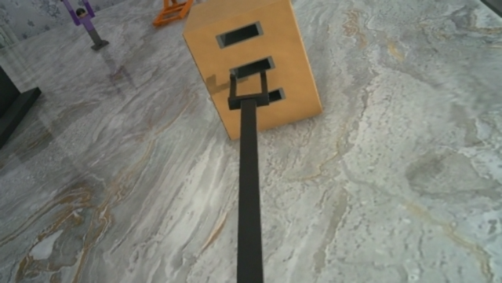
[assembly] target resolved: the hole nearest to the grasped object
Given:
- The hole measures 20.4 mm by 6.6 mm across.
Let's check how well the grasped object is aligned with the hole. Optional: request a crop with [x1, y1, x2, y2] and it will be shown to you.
[190, 30, 320, 160]
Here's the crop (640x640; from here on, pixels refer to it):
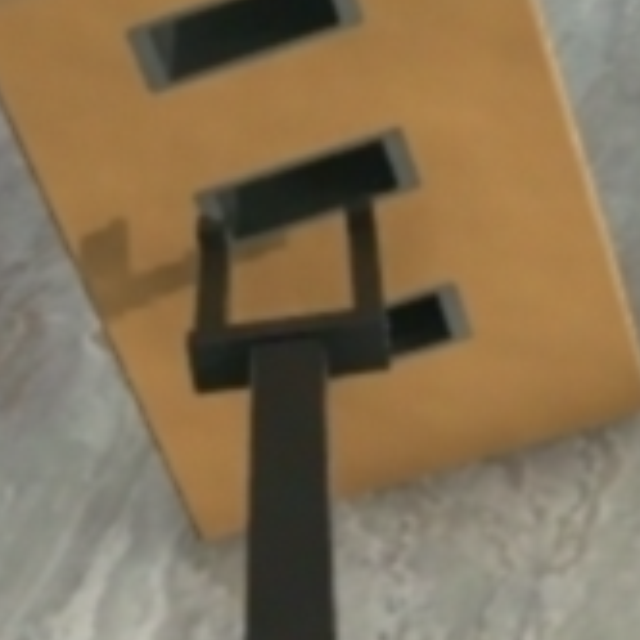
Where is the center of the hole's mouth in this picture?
(306, 190)
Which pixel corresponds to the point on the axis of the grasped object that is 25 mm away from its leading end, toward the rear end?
(288, 319)
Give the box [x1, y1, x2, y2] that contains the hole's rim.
[214, 137, 399, 241]
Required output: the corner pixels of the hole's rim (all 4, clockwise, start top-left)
(214, 193), (382, 137), (399, 188), (233, 241)
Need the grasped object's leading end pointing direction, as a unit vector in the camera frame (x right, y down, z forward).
[-0.01, -0.50, 0.86]
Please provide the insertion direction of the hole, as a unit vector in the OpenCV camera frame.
[-0.01, -0.56, 0.83]
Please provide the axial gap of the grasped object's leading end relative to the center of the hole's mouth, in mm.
9
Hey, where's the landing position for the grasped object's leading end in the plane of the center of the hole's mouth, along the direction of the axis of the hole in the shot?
(287, 190)
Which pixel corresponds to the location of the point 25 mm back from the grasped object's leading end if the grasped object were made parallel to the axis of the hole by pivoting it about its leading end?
(288, 335)
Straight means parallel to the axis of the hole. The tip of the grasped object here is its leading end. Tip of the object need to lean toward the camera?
Yes
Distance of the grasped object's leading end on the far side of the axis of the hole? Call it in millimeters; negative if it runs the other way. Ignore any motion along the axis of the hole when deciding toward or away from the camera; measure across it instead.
0
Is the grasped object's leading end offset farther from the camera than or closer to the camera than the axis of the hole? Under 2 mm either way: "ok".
ok
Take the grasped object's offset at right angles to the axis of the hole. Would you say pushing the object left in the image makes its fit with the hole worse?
Yes
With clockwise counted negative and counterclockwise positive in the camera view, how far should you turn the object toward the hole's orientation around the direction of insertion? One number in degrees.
+12°
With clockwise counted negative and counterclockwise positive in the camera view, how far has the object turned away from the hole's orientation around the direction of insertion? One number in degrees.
-12°
